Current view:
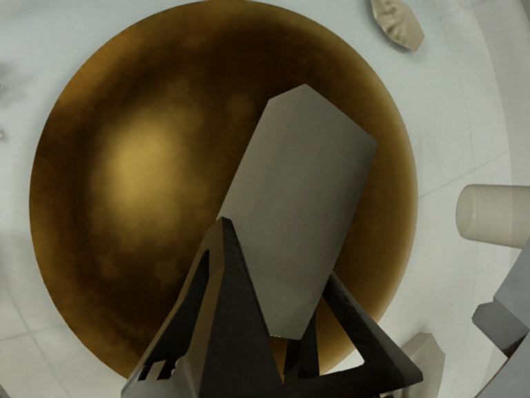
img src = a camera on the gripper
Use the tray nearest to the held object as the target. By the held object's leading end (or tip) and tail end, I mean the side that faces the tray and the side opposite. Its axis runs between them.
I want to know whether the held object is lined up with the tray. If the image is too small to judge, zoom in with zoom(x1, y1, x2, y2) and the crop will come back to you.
zoom(110, 50, 400, 340)
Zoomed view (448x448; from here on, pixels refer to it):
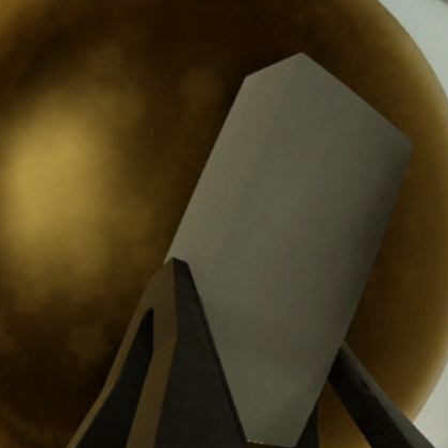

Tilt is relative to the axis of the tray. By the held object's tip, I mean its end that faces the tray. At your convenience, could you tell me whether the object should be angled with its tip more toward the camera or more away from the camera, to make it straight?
Away

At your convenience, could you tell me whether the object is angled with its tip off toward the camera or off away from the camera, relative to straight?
Toward

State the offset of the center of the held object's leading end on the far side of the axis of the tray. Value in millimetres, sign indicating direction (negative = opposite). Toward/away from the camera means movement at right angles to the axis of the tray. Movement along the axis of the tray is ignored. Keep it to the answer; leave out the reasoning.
6.5

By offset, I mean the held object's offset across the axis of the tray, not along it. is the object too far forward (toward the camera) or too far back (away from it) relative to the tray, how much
too far back, 6.5 mm
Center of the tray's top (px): (210, 250)
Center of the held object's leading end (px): (247, 247)
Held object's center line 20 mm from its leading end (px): (282, 256)
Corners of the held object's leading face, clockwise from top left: (248, 69), (352, 148), (246, 408), (112, 373)
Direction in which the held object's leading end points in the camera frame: [-0.49, -0.08, 0.87]
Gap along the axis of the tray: 16.1 mm
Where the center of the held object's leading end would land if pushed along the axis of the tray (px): (229, 243)
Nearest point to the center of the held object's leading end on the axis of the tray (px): (226, 255)
